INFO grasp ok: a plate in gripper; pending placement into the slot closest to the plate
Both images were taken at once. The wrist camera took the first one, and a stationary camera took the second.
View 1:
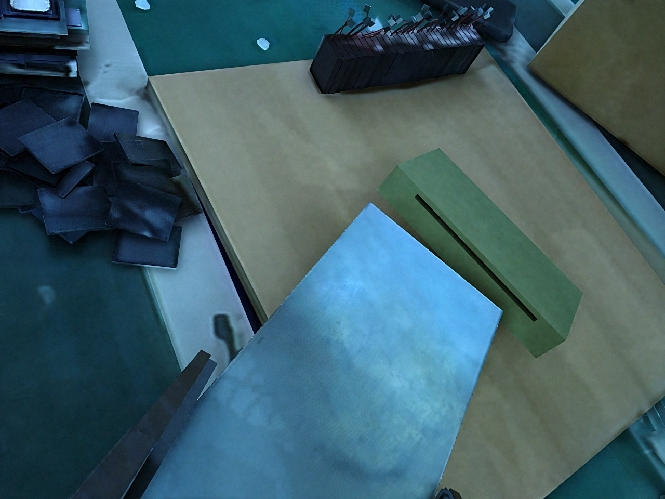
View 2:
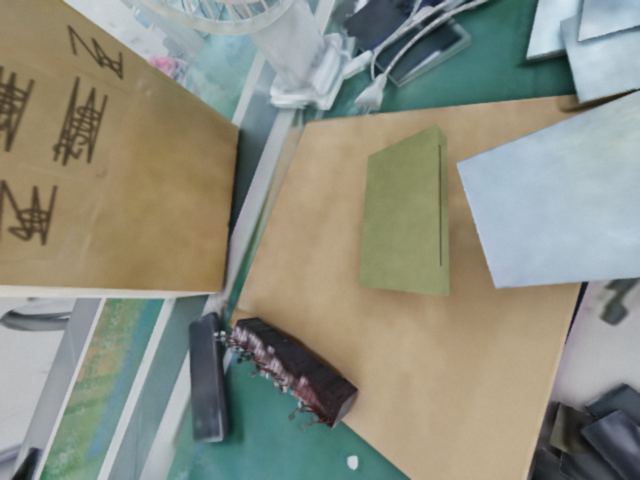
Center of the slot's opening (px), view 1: (474, 256)
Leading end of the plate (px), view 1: (435, 256)
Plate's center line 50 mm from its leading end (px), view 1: (393, 328)
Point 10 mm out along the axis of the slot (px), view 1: (467, 263)
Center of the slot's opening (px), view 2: (440, 202)
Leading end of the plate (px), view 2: (473, 219)
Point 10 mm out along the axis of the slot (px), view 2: (458, 198)
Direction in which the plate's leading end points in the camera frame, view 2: [-0.78, 0.24, 0.58]
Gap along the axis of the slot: 15 mm
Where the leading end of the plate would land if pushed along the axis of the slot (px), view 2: (444, 222)
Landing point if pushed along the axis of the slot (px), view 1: (447, 246)
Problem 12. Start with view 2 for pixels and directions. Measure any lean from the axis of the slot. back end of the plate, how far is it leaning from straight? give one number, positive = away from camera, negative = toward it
+14°
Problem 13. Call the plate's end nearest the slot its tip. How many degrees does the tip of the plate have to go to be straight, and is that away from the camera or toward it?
14°, away from the camera
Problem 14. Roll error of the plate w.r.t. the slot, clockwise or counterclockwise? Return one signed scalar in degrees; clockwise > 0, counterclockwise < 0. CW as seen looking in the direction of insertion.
-1
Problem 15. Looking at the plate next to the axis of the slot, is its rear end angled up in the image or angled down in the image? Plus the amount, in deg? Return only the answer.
Up, 7°
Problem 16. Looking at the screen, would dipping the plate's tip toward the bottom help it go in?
No
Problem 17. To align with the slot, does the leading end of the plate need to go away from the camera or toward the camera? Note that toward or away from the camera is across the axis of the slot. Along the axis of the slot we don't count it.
Toward
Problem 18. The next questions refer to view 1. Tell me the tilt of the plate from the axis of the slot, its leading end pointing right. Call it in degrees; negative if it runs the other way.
-3
